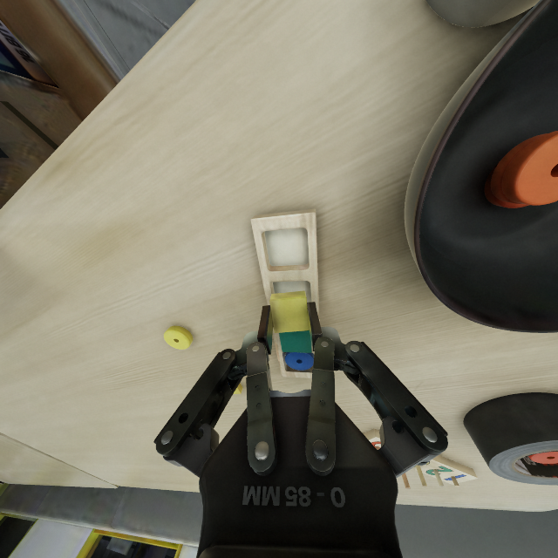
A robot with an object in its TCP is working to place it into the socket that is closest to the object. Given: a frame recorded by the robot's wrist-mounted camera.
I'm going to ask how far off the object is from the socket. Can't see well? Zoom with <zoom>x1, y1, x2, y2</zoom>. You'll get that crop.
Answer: <zoom>250, 240, 350, 340</zoom>
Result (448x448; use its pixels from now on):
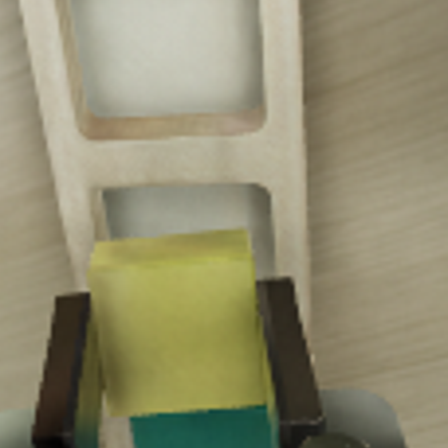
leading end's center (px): (179, 303)
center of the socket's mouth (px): (186, 259)
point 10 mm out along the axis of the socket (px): (182, 286)
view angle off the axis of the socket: 36°
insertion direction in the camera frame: [0.13, -0.50, 0.85]
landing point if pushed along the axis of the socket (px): (184, 261)
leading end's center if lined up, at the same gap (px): (180, 302)
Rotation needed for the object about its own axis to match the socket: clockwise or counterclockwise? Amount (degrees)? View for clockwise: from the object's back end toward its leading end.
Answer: clockwise, 1°
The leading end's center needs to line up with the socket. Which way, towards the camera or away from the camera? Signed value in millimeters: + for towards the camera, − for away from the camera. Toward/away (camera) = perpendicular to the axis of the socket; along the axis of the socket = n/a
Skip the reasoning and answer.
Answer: 0.5
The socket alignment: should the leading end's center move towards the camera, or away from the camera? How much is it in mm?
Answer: towards, 0.5 mm
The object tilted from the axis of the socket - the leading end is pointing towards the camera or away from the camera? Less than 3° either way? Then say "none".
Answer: away
